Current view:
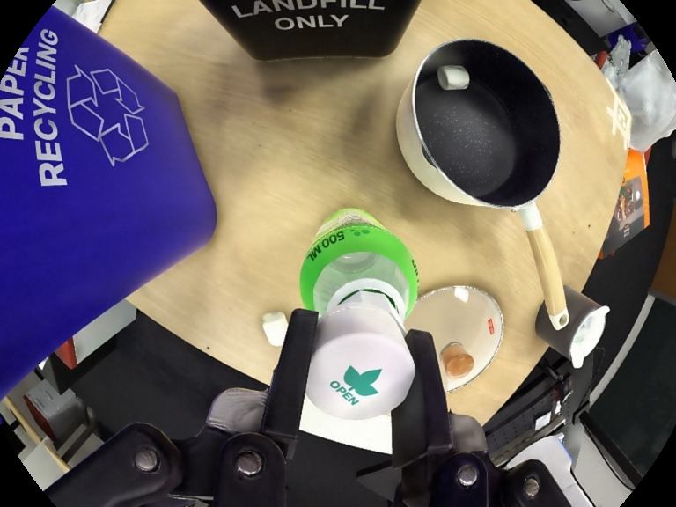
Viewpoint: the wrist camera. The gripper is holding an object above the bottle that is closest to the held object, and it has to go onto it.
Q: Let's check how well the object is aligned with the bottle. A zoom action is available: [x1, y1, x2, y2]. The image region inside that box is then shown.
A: [260, 260, 460, 460]
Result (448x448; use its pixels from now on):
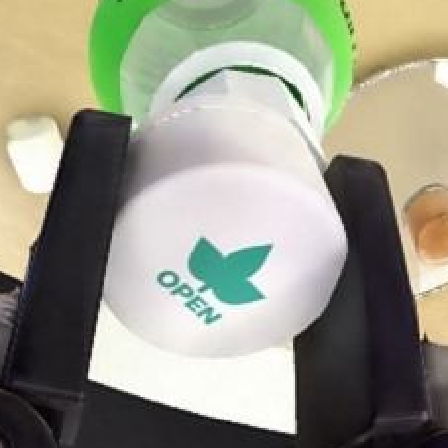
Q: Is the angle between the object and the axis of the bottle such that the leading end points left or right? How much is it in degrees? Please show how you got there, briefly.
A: Leading end at (213, 188)
20 mm back along its center line: (223, 271)
If it were straight, that would be at (220, 279)
The difference has a component of 4.4 px right
At about 8.66 px/mm, that's 4.4 / 8.66 = 0.5 mm
Its back end leans asin(0.5 / 20) = 1° that way, so its leading end points left
Final answer: 1° left
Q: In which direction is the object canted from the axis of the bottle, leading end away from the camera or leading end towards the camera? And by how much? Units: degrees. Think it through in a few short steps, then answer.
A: If it were straight, the object would be seen about 33° from end-on
It's seen about 30° from end-on
Its back end leans 33 - 30 = 3° towards the camera, so its leading end points away from the camera
Final answer: 3° away
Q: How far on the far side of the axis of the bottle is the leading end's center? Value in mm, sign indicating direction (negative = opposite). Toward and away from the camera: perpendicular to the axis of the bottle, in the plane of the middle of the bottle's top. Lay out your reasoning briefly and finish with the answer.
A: Leading end at (213, 188), bottle at (248, 183)
Gap along the axis ≈ 2.9 mm
Pushed straight on, it lands at (212, 178)
Its miss has a component of 9.7 px towards the camera
Scale that way ≈ 5.51 px/mm
Offset = 9.7 / 5.51 = 1.8 mm
Final answer: -1.8
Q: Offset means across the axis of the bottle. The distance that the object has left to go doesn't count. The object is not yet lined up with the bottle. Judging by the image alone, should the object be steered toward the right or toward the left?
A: Toward the right
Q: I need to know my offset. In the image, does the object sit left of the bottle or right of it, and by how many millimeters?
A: Left of it, 5.3 mm
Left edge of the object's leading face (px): (112, 201)
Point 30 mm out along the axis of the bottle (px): (274, 325)
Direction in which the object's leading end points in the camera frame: [0.00, -0.17, 0.99]
